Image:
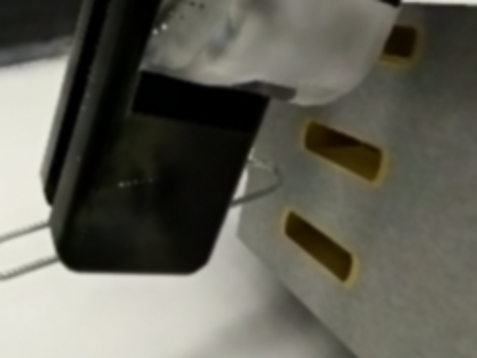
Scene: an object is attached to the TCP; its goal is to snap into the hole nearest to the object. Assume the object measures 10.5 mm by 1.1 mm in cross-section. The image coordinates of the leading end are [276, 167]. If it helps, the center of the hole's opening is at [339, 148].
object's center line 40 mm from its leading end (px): [37, 247]

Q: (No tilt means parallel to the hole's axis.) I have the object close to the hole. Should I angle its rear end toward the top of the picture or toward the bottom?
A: Top

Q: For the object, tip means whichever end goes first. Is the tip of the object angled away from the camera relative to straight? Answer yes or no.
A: no

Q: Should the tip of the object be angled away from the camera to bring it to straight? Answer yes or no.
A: yes
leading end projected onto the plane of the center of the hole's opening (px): [336, 163]
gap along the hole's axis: 13 mm
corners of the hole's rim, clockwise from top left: [309, 119], [385, 150], [375, 184], [302, 147]
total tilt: 15°
